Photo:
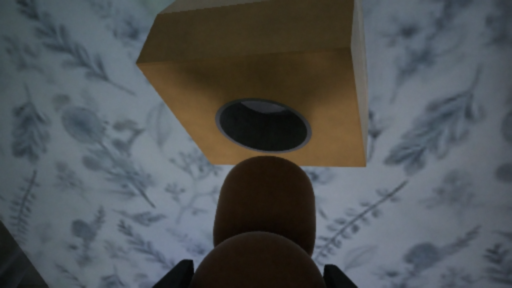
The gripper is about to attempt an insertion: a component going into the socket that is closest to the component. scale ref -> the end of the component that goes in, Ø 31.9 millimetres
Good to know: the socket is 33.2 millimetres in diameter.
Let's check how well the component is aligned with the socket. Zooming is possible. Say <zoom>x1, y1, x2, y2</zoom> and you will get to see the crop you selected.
<zoom>170, 18, 440, 288</zoom>
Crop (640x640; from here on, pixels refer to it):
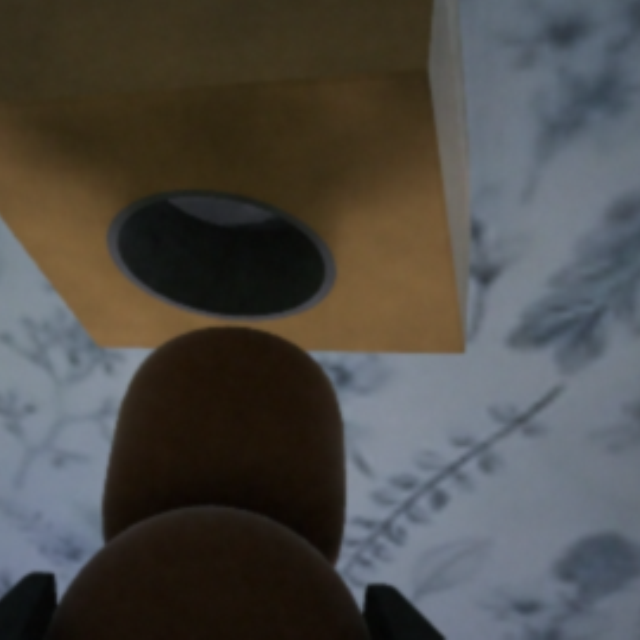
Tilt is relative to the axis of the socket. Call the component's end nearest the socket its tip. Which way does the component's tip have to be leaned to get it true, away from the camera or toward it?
Toward
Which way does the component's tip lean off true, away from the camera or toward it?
Away
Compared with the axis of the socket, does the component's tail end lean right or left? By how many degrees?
right, 2.5°
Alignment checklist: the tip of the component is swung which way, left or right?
left
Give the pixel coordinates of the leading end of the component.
[232, 406]
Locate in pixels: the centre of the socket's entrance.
[220, 261]
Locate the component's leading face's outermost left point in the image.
[130, 389]
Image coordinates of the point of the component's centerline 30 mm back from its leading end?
[218, 561]
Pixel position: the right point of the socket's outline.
[323, 281]
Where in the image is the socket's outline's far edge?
[212, 312]
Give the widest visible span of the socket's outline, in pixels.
210 px
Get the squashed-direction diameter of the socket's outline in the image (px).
113 px
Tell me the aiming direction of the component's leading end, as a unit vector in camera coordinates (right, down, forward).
[0.08, -0.53, 0.85]
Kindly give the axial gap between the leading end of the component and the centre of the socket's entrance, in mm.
24 mm
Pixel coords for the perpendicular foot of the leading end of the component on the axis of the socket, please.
[192, 395]
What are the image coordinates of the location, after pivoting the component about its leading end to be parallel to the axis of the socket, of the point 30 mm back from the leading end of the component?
[195, 613]
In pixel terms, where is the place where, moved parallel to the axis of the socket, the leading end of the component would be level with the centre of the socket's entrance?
[256, 273]
